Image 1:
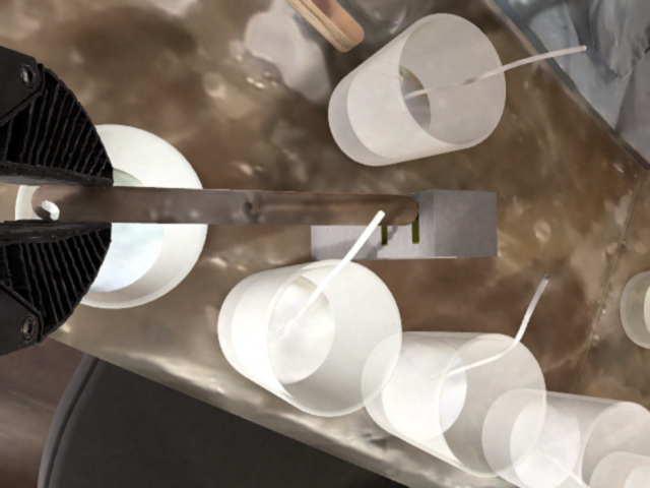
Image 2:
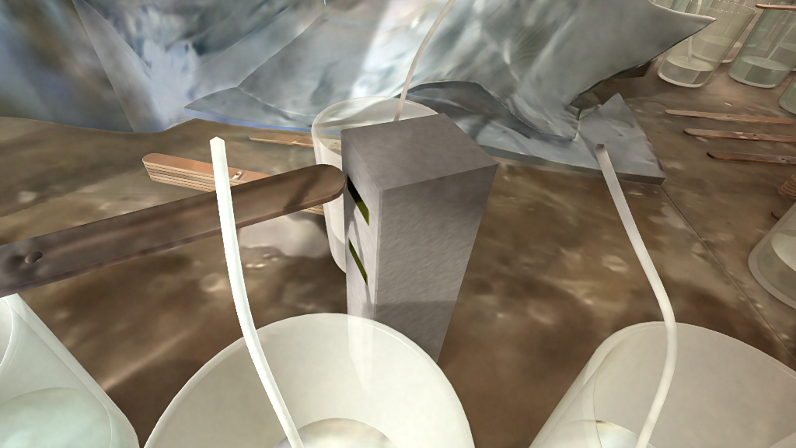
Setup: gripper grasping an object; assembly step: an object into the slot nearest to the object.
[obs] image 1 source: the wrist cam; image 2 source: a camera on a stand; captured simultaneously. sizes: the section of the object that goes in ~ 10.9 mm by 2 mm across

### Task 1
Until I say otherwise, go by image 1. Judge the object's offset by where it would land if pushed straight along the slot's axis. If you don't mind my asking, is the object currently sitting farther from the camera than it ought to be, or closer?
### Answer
closer
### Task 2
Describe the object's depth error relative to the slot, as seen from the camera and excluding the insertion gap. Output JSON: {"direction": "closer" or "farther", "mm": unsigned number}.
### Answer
{"direction": "closer", "mm": 3}
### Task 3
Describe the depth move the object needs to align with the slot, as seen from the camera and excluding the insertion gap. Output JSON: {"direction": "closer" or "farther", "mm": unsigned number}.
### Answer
{"direction": "farther", "mm": 3}
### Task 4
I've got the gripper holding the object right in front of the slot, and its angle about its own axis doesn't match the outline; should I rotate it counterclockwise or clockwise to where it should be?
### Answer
Rotate it 7° counterclockwise.
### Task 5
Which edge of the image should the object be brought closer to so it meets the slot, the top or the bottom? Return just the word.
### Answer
bottom
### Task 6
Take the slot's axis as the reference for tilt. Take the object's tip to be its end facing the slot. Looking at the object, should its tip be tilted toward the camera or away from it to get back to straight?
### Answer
away
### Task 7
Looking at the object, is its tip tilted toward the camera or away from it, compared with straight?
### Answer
toward
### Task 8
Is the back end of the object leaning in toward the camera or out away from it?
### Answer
away
